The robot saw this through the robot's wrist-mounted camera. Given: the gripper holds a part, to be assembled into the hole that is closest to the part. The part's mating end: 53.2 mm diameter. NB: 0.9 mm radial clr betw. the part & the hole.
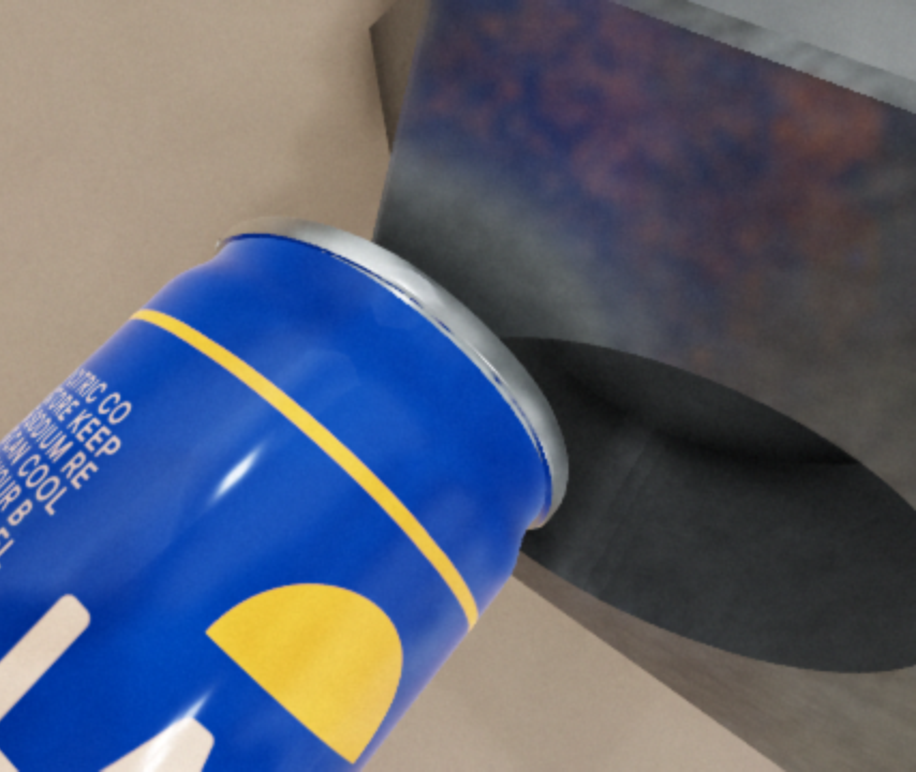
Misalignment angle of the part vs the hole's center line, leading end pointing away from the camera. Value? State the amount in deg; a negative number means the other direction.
-5
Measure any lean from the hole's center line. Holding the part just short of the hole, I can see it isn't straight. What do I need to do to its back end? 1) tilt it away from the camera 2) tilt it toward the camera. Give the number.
2
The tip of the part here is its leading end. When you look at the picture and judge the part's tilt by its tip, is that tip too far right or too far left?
The tip is too far right.
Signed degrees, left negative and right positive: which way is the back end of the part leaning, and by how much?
-4°
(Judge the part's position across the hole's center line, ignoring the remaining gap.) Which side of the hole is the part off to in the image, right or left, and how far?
Left, 31.6 mm
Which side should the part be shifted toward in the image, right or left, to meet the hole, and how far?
Right, 31.6 mm
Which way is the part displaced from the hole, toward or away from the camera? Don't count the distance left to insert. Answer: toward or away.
toward
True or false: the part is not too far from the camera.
True
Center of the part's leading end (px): (379,367)
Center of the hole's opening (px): (614,509)
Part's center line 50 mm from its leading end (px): (103,674)
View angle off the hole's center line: 62°
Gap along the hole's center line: 2.3 mm
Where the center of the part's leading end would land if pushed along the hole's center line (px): (389,355)
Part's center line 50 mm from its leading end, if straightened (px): (111,695)
